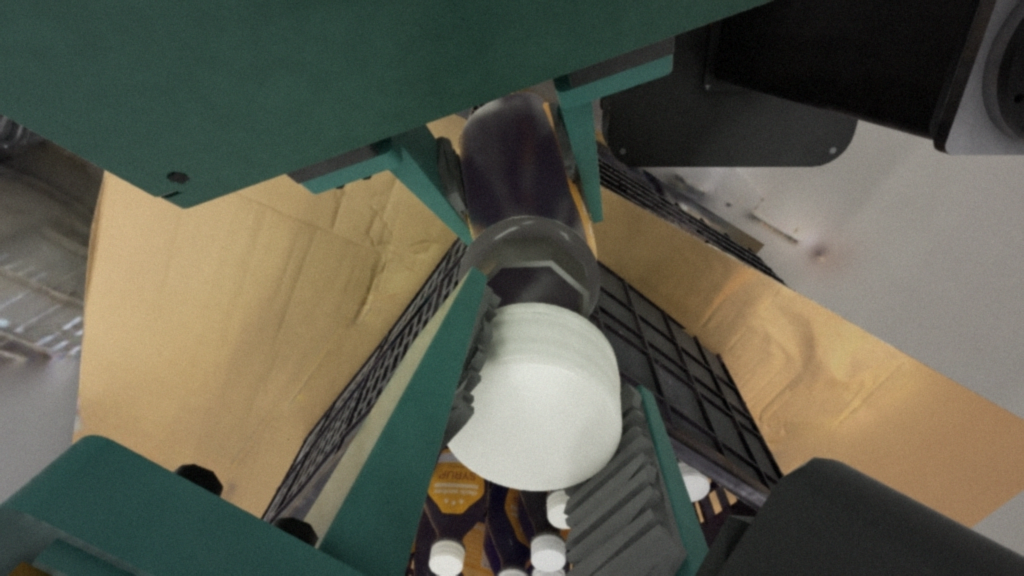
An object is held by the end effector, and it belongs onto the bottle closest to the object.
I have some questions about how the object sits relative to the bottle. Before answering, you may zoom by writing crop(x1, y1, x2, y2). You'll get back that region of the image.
crop(390, 220, 640, 470)
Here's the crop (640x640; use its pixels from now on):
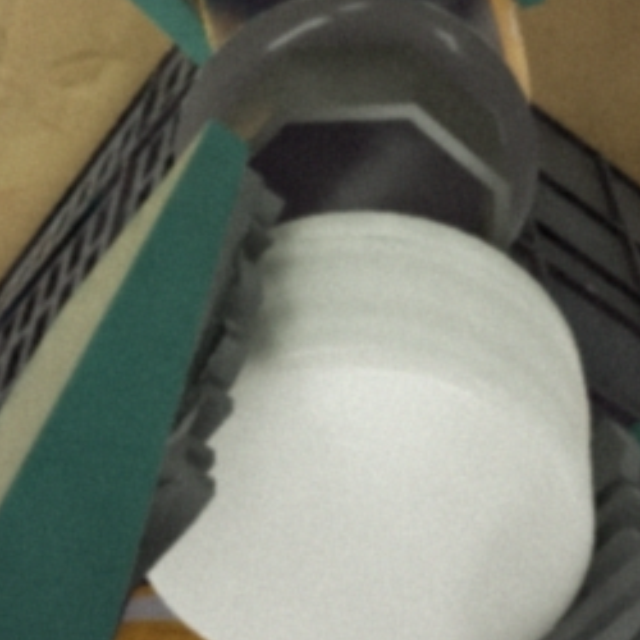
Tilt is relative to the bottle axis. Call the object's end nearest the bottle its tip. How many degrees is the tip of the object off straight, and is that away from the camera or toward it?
3°, toward the camera
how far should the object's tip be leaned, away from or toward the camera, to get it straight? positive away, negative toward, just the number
+3°
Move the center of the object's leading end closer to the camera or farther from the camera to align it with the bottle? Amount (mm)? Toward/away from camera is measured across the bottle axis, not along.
7.2 mm closer
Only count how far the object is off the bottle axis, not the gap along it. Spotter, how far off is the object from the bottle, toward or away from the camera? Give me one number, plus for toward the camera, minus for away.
-7.2 mm
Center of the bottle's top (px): (354, 249)
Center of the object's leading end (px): (371, 386)
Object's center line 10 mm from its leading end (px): (362, 462)
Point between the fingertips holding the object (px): (367, 385)
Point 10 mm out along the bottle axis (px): (353, 305)
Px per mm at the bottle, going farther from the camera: 9.2
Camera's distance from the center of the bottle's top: 12.5 cm
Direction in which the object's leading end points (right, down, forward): [0.11, -0.49, 0.87]
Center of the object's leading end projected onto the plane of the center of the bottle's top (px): (372, 314)
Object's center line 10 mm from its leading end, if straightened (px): (371, 457)
